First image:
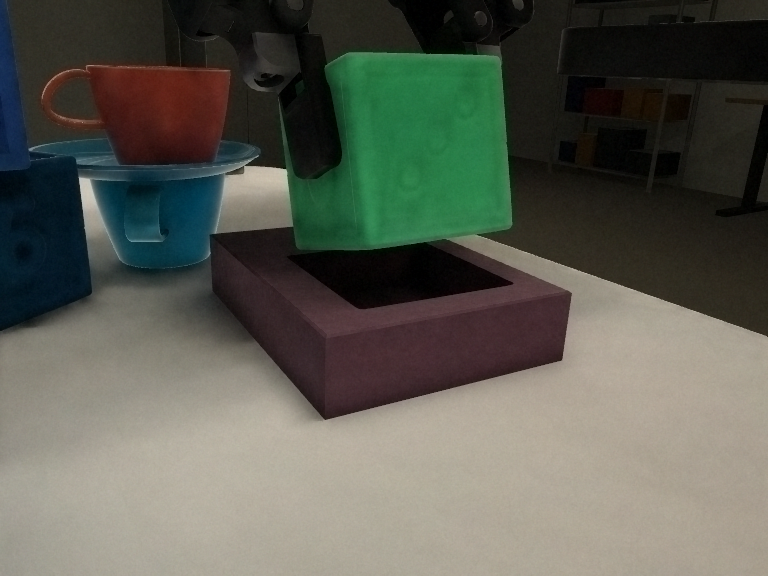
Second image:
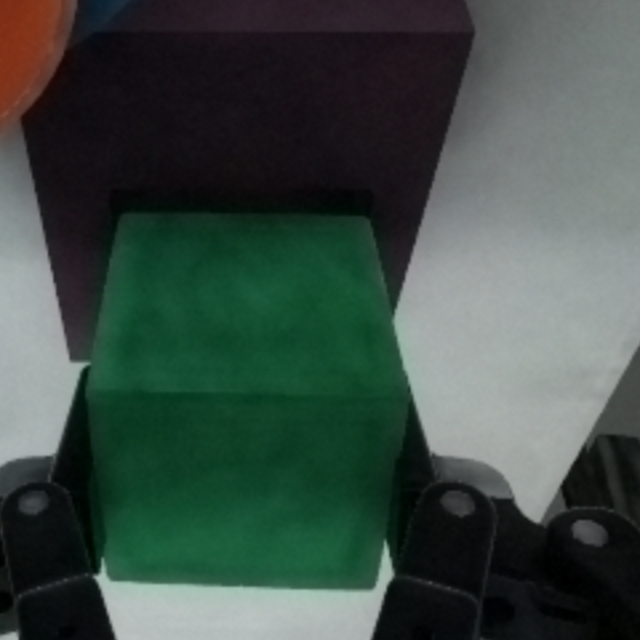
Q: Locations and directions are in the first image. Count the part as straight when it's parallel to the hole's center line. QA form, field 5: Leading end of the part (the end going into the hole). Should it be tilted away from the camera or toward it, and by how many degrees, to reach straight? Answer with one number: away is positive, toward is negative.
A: 12°

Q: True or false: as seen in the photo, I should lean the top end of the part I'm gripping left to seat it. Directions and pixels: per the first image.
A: False

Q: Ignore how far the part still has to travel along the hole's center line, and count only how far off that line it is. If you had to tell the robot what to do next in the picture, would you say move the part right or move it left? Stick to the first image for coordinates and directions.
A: I'd say move it left.

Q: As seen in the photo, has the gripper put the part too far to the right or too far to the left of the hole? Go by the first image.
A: It has put it too far to the right.

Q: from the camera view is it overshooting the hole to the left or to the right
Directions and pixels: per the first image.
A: to the right
